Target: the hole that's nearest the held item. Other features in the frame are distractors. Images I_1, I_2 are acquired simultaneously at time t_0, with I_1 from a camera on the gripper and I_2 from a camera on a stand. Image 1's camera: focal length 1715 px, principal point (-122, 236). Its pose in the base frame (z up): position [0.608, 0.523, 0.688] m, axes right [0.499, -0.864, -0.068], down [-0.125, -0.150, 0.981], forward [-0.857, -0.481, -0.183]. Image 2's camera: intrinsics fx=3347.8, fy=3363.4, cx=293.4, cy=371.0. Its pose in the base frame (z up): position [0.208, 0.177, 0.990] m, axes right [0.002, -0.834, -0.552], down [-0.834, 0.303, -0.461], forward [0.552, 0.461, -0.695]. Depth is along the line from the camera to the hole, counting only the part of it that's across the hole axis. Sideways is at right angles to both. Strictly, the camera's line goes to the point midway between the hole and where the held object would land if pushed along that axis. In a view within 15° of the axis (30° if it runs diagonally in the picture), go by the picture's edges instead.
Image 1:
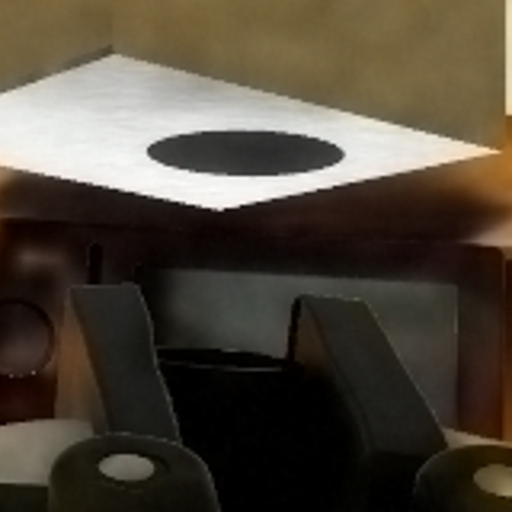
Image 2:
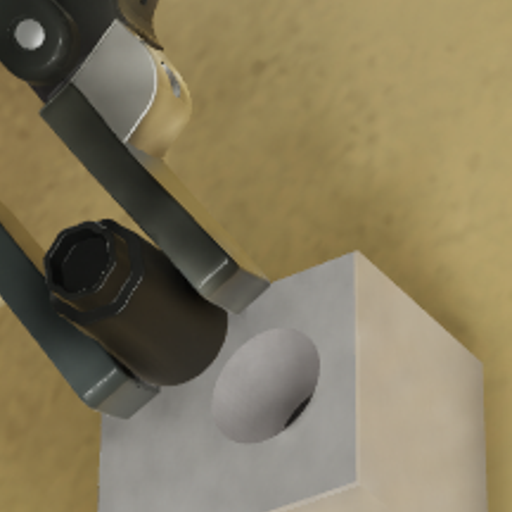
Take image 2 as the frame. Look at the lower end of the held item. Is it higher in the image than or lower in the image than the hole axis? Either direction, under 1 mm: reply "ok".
lower
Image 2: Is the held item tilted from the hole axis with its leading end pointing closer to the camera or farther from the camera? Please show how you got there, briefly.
If it were straight, the held item would be seen about 48° from end-on
It's seen about 34° from end-on
Its rear end leans 48 - 34 = 14° closer to the camera, so its leading end points farther from the camera
Answer: farther
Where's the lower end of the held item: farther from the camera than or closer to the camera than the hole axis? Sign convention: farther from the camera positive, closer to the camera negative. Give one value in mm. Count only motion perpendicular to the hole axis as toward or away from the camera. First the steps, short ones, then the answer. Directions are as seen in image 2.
Image 2: leading end at (176, 331), hole at (265, 385)
Image 1: leading end at (215, 357), hole at (244, 154)
Let g be the gap along the axis, d the offset away from image 2's camera, and s the offset downward in image 2
s ≈ 2.2 mm
In image 2 it looks 14.8 mm out along the axis: 0.72 g + 0.69 d = 14.8
In image 1 it looks 19.9 mm out along the axis: 0.97 g - 0.24 d = 19.9
Solving: g = 20.5 mm, d = 0.0 mm
Answer: 0.0
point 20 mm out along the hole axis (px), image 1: (238, 353)
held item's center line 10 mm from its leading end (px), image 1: (209, 459)
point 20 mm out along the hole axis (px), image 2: (187, 321)
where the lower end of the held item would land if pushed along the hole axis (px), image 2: (255, 396)
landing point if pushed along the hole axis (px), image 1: (222, 153)
